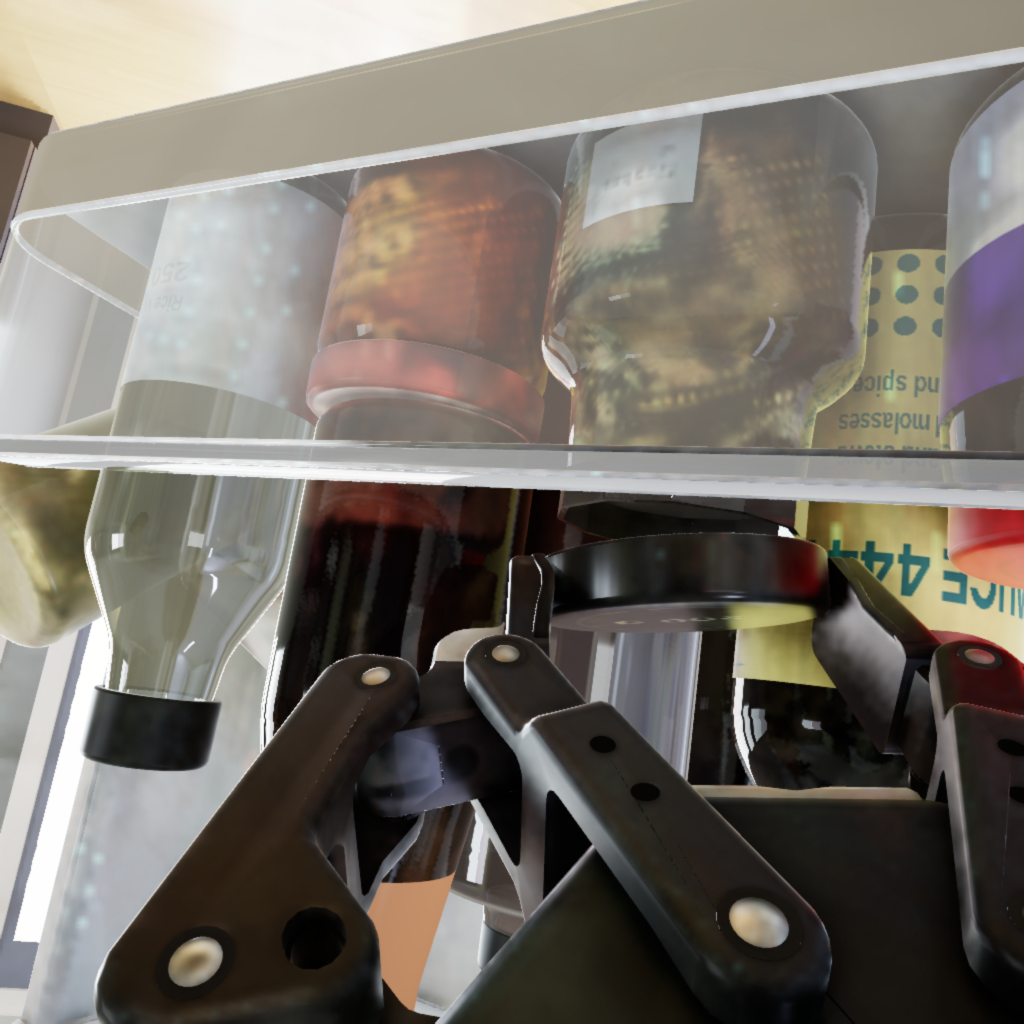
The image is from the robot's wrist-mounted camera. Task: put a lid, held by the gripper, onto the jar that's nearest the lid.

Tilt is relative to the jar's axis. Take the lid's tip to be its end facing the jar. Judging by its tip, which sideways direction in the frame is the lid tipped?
Left
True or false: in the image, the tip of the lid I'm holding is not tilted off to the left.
False
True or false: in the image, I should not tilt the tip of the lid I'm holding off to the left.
True
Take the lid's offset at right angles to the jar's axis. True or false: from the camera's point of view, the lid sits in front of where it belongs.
True
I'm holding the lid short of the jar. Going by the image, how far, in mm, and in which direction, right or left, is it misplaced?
1 mm, right
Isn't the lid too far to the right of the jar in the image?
Yes
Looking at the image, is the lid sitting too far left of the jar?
No
